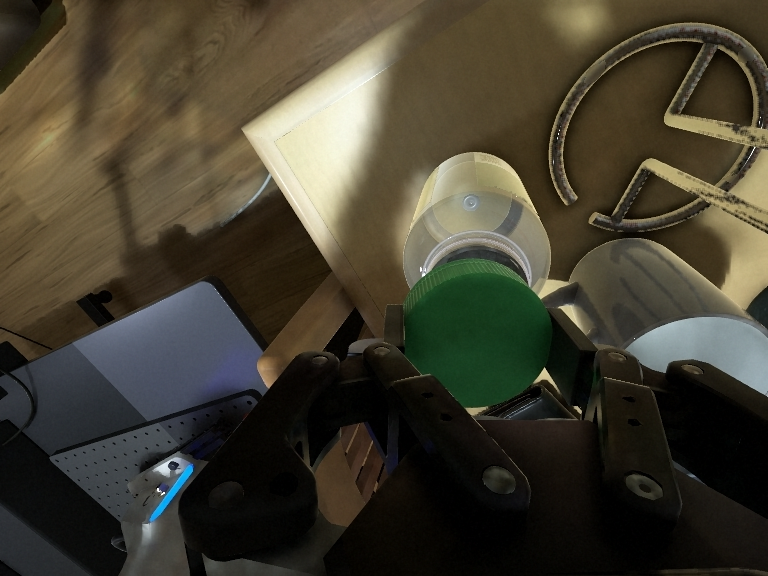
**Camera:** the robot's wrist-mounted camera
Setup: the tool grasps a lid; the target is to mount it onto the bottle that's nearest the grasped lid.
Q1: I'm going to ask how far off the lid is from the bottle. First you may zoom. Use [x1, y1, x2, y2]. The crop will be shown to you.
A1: [320, 210, 550, 440]
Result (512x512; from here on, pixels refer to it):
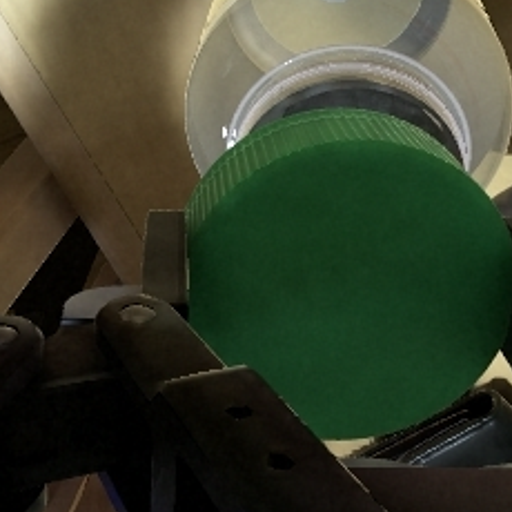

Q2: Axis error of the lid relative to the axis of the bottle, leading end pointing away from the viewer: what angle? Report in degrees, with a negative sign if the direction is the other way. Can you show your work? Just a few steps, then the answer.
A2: Leading end at [329, 254]
10 mm back along its center line: [338, 278]
If it were straight, that would be at [329, 285]
The difference has a component of 5.8 px toward the viewer
At about 4.53 px/mm, that's 5.8 / 4.53 = 1.3 mm
Its rear end leans asin(1.3 / 10) = 7° that way, so its leading end points away from the viewer
Final answer: 7

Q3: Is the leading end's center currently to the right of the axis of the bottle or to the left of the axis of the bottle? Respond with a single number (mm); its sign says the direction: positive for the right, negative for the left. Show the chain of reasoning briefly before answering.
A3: Leading end at [329, 254], bottle at [346, 183]
Gap along the axis ≈ 25.6 mm
Pushed straight on, it lands at [328, 189]
Its miss has a component of 19.0 px to the left
Scale that way ≈ 4.74 px/mm
Offset = 19.0 / 4.74 = 4.0 mm
Final answer: -4.0

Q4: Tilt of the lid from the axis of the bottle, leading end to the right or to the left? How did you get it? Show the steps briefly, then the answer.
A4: Leading end at [329, 254]
10 mm back along its center line: [338, 278]
If it were straight, that would be at [329, 285]
The difference has a component of 9.4 px to the right
At about 5.62 px/mm, that's 9.4 / 5.62 = 1.7 mm
Its rear end leans asin(1.7 / 10) = 10° that way, so its leading end points to the left
Final answer: left

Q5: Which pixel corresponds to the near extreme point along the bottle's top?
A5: [343, 78]

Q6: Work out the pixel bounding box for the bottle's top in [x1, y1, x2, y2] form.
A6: [233, 78, 465, 276]

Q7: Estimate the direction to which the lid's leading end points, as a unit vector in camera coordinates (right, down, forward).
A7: [0.02, -0.35, 0.94]
